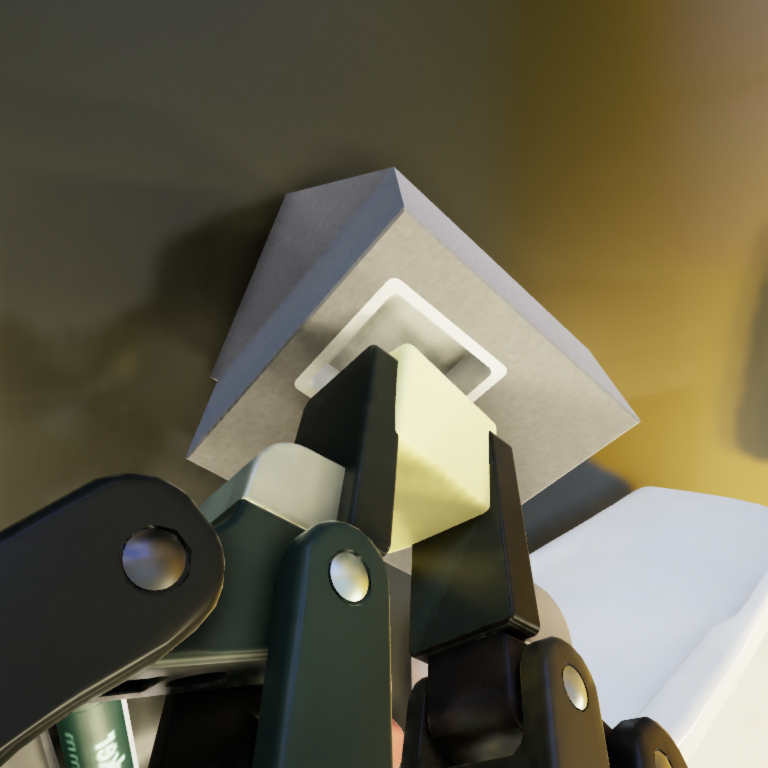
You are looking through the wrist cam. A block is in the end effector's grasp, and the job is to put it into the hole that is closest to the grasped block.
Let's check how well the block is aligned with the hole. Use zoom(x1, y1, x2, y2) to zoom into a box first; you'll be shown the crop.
zoom(230, 220, 560, 550)
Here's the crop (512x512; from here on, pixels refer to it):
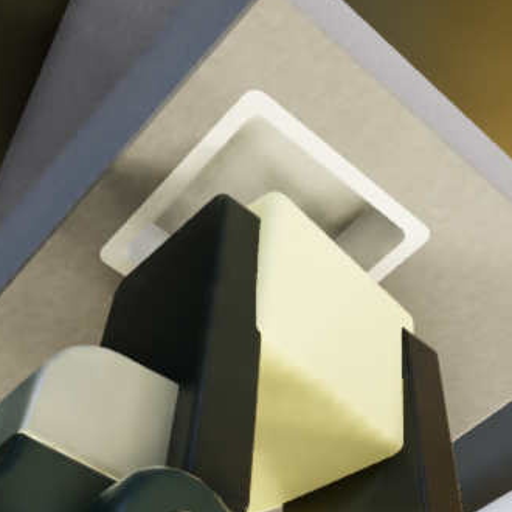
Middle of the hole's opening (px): (264, 245)
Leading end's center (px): (268, 297)
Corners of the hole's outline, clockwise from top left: (255, 110), (410, 235), (272, 354), (119, 254)
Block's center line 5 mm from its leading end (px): (264, 326)
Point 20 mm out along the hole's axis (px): (276, 340)
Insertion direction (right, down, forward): [-0.04, -0.56, 0.82]
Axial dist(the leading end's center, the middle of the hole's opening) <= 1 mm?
No
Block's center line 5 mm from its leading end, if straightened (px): (271, 321)
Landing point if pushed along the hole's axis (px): (264, 262)
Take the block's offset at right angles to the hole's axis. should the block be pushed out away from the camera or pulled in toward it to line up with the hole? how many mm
pulled in toward the camera, 2.9 mm
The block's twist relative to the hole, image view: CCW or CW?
CW
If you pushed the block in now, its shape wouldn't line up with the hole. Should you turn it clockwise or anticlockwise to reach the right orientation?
Turn it anticlockwise.
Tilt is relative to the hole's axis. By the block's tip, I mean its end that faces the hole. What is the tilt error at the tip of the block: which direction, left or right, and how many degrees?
Right, 10.7°
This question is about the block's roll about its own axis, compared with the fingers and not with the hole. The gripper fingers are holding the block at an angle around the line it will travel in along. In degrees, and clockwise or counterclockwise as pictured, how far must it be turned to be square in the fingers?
6.7 degrees, counterclockwise
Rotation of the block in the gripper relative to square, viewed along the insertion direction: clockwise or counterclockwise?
Clockwise
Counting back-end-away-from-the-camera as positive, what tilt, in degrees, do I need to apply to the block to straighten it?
-9.3 degrees
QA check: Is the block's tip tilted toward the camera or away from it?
The tip is tilted 9.3° toward the camera.
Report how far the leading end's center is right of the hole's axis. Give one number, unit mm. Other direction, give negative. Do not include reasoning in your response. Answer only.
-0.4
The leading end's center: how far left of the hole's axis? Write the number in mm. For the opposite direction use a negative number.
+0.4
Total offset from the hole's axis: 2.9 mm
